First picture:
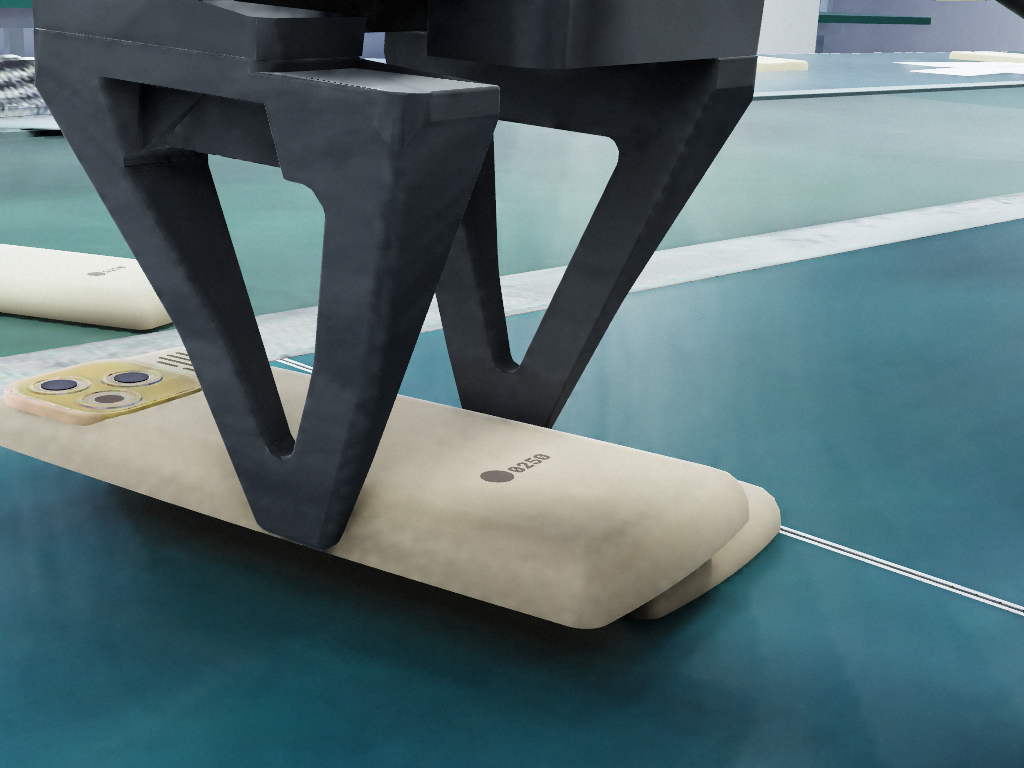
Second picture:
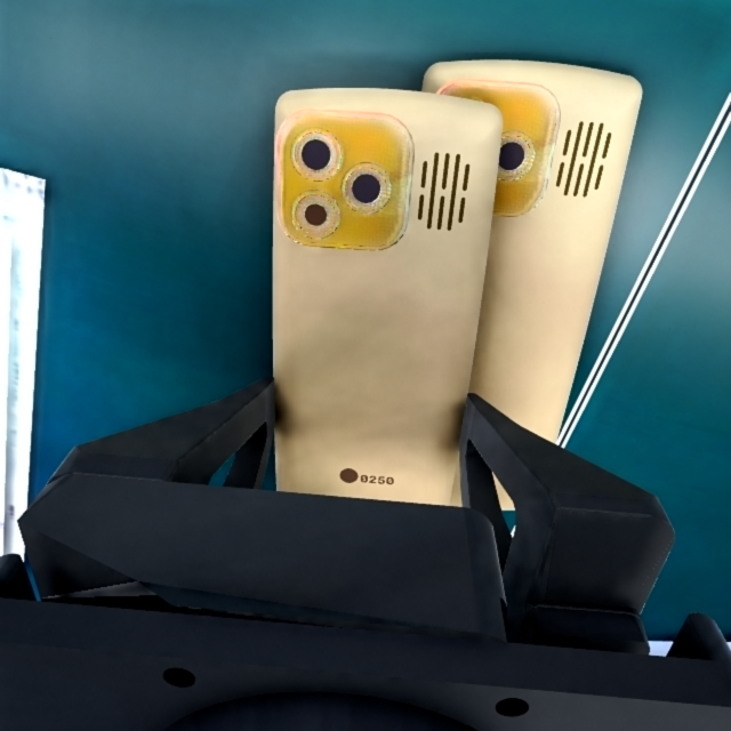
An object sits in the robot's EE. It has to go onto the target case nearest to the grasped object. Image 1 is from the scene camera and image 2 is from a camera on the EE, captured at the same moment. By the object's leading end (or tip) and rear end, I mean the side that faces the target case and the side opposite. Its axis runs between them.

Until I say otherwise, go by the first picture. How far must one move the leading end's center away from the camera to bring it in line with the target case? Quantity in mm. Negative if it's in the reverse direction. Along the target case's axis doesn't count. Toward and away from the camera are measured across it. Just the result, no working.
31
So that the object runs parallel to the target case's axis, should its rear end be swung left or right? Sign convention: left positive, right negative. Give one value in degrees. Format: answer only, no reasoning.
-1
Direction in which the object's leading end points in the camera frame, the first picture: [-0.03, 0.96, 0.28]
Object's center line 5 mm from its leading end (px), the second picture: (371, 365)
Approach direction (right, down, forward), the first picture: [-0.04, 0.96, 0.28]
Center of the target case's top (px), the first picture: (418, 439)
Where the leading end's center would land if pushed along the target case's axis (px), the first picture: (342, 493)
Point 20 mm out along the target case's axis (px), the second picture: (503, 370)
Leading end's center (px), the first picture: (342, 475)
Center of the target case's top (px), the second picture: (492, 335)
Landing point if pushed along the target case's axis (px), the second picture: (372, 351)
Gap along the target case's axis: 3 mm
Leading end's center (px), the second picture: (372, 357)
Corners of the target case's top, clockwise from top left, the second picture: (428, 77), (635, 86), (535, 512), (394, 504)
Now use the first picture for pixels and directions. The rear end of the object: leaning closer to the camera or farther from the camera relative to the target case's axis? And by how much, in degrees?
0 degrees
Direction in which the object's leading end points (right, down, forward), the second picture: [0.06, -0.48, 0.88]
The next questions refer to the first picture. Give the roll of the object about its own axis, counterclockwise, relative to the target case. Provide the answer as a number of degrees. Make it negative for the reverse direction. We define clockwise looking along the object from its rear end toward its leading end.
-1
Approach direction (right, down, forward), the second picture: [0.04, -0.49, 0.87]
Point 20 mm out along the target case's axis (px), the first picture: (421, 341)
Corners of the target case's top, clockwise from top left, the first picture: (102, 404), (254, 359), (765, 477), (654, 553)
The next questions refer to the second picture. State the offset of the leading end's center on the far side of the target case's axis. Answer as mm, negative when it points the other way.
1
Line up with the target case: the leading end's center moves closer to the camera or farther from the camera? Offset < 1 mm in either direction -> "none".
none
